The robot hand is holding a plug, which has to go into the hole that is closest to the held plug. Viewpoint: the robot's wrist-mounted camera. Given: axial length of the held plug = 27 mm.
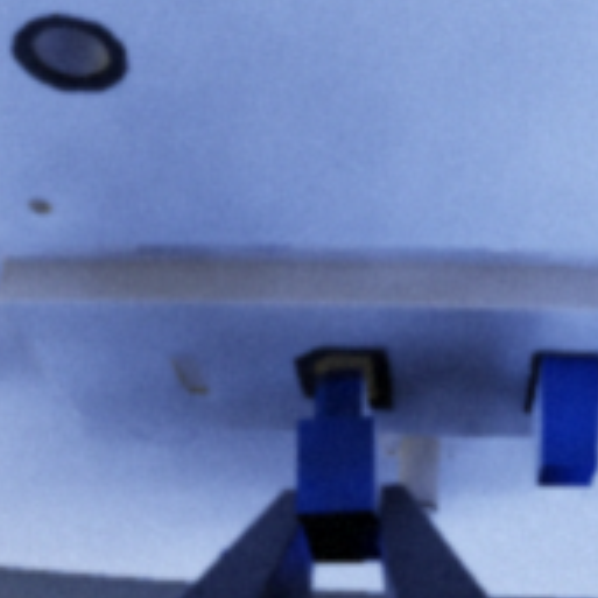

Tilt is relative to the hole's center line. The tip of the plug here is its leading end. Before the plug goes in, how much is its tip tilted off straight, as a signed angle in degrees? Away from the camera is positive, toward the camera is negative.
+7°

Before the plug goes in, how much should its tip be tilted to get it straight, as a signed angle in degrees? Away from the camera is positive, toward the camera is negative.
-7°

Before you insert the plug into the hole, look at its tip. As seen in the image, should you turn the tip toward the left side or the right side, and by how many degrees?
The right side, 4 degrees
